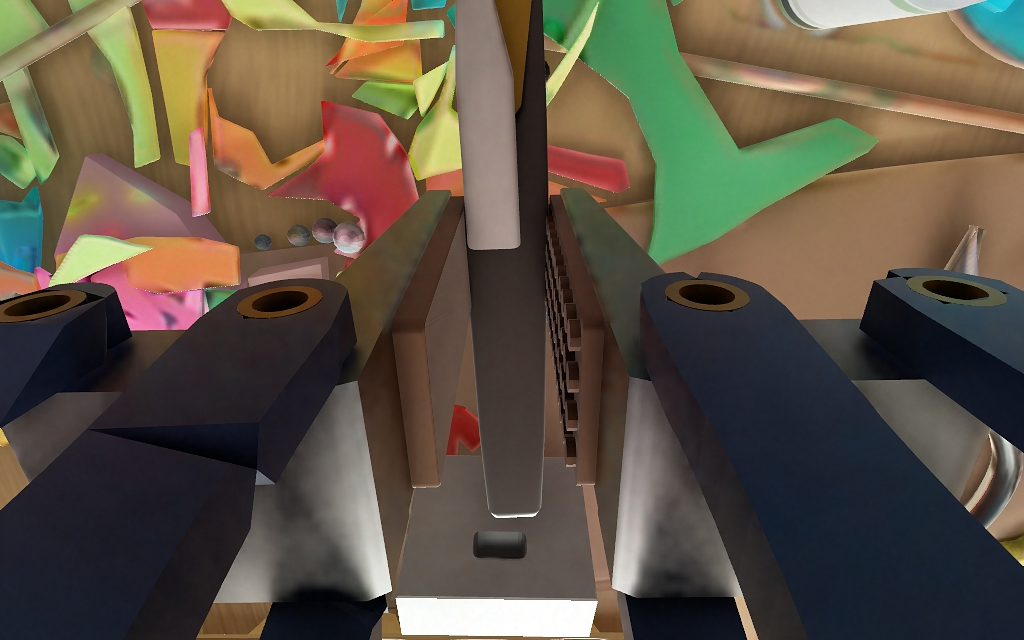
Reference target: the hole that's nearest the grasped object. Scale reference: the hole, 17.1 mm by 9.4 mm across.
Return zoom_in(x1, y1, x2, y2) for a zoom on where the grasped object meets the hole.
zoom_in(380, 330, 670, 620)
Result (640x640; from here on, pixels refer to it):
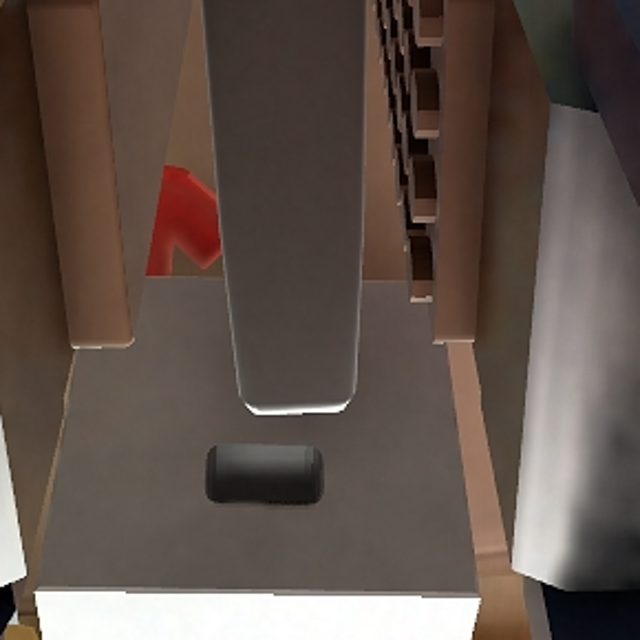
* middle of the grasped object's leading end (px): (297, 391)
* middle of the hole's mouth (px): (264, 473)
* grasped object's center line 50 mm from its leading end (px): (288, 136)
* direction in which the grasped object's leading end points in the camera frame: [0.02, 0.75, 0.66]
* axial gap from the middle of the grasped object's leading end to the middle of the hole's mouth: 25 mm
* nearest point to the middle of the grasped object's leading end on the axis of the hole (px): (268, 365)
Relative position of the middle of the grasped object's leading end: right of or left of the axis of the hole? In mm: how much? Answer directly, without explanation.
right, 4 mm
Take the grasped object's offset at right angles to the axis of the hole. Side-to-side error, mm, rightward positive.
4 mm
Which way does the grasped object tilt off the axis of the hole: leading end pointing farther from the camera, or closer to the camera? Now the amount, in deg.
farther, 6 deg
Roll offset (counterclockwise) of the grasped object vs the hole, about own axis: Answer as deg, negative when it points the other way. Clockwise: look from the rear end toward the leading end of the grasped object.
1
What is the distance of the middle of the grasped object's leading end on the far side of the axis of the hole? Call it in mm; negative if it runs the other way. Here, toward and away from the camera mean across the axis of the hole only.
-4
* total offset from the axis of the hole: 5 mm
